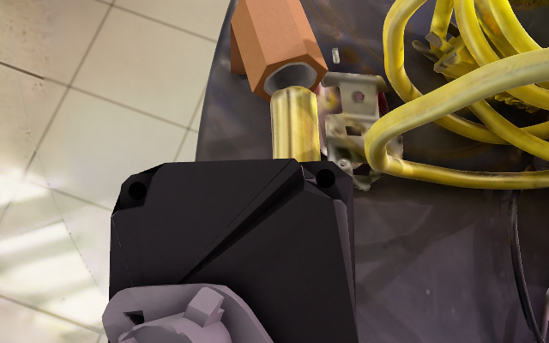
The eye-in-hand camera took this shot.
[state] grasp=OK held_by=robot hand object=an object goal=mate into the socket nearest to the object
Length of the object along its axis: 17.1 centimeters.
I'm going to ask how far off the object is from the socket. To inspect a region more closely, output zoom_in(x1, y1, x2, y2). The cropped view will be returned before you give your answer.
zoom_in(210, 70, 370, 230)
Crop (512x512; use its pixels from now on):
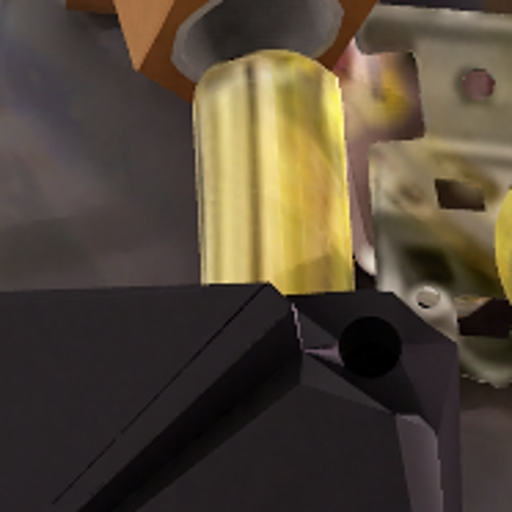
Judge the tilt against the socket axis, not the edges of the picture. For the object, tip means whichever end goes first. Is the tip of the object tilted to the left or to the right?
The tip is tilted to the right.
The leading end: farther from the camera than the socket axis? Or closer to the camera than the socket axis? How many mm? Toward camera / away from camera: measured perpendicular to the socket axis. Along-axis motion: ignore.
closer, 0.4 mm
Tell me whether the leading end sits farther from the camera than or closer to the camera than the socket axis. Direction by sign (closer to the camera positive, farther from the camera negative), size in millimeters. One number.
0.4
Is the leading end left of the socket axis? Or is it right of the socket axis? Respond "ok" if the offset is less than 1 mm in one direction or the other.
ok
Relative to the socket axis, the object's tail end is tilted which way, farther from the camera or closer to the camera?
farther
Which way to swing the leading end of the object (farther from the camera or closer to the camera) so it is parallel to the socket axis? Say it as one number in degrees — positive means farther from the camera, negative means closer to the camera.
16
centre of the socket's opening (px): [257, 36]
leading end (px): [264, 58]
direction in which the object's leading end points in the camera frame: [-0.05, -0.98, 0.18]
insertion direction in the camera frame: [-0.26, -0.85, 0.47]
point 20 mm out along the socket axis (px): [303, 162]
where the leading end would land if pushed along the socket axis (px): [255, 34]
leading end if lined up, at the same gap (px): [266, 60]
